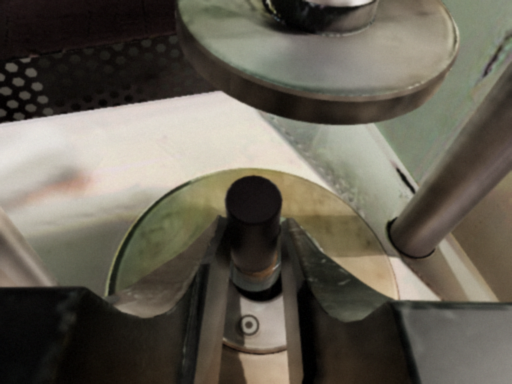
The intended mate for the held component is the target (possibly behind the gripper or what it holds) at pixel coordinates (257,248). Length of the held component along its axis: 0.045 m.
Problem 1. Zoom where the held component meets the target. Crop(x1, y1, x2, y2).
crop(160, 140, 360, 340)
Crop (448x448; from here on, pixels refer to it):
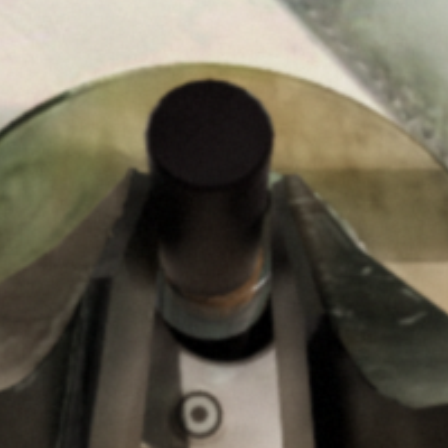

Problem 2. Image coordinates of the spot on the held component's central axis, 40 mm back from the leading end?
(209, 148)

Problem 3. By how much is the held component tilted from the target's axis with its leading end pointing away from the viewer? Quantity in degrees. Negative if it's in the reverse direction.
7

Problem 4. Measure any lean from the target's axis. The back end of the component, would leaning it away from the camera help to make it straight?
Yes

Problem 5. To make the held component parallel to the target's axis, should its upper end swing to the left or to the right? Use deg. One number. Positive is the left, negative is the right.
-4

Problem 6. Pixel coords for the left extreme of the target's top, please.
(154, 231)

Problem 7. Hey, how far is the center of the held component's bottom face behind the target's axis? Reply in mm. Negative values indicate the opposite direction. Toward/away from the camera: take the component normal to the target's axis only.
-4.6

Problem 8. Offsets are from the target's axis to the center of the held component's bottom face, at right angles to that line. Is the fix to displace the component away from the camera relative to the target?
Yes

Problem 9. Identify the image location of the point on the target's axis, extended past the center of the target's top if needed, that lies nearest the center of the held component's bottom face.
(220, 230)

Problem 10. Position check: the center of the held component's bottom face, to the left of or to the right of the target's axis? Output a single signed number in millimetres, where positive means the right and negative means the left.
-1.1

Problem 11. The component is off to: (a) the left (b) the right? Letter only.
a

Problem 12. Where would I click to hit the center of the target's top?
(217, 243)

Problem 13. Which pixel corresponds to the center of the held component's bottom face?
(210, 250)

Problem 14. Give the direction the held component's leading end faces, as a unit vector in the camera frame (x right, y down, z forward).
[0.00, 0.50, 0.87]

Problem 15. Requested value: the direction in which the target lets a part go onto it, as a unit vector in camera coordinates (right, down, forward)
[-0.09, 0.59, 0.80]

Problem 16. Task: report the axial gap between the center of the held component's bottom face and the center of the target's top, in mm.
5.5 mm

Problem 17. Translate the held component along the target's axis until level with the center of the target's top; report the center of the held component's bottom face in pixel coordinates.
(207, 264)

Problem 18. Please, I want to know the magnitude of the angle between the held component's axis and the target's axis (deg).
8°
